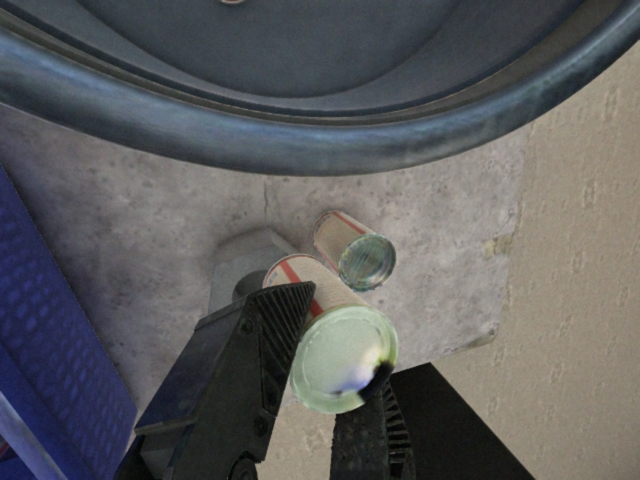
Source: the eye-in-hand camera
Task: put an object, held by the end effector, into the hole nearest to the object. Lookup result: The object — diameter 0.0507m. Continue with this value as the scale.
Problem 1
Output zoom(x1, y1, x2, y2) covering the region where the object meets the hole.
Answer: zoom(110, 80, 460, 430)
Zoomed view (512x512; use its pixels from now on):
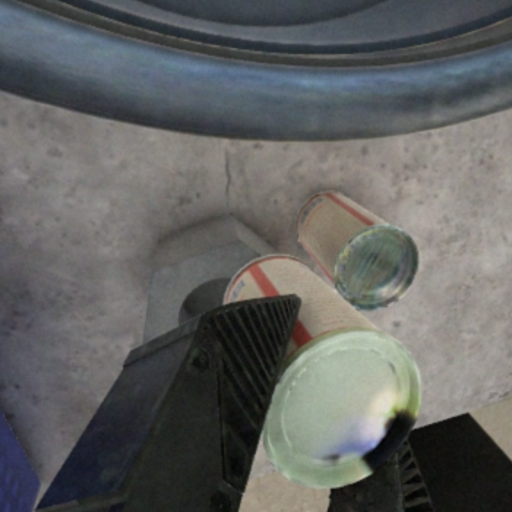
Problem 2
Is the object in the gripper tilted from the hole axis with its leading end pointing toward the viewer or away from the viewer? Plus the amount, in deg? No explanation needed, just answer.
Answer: away, 6°
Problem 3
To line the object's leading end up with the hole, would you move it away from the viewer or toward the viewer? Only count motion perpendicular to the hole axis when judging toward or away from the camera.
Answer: away
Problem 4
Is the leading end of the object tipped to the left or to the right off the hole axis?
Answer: left
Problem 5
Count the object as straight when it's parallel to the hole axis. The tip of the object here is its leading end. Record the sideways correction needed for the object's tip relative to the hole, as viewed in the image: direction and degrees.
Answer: Right, 4°
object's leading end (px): [274, 303]
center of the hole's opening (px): [223, 317]
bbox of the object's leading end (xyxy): [222, 253, 322, 350]
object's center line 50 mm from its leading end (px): [306, 351]
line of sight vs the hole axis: 30°
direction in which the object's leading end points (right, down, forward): [-0.32, -0.20, 0.93]
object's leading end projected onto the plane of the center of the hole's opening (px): [259, 268]
